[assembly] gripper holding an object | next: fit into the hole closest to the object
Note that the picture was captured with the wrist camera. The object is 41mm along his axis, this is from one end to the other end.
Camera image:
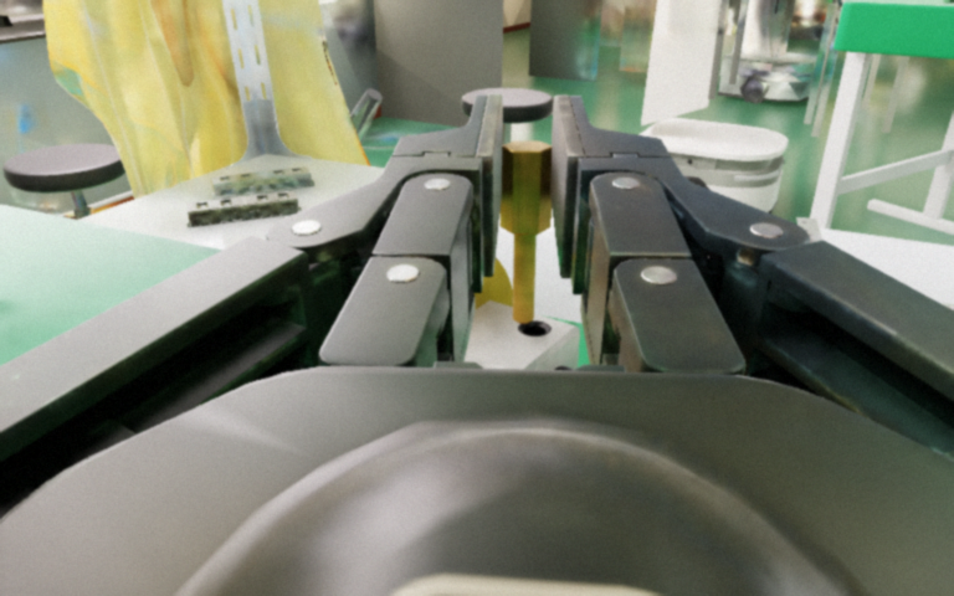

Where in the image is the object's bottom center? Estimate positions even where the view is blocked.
(523, 320)

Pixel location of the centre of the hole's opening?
(534, 328)

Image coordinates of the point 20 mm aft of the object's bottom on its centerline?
(525, 240)

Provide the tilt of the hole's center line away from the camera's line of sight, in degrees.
61.5 degrees

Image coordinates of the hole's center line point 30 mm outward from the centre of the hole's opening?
(537, 208)

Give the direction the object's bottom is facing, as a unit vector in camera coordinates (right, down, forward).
[0.01, 0.91, 0.41]

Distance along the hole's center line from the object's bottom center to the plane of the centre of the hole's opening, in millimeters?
3 mm

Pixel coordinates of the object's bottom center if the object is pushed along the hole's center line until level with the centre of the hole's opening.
(522, 333)

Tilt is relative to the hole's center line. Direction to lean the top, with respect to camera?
Toward the camera.

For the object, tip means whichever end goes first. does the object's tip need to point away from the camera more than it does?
yes

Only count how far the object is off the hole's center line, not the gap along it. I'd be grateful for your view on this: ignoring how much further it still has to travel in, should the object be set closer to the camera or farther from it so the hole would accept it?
farther

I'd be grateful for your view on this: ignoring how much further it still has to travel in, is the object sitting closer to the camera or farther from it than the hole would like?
closer

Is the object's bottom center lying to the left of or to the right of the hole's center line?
left
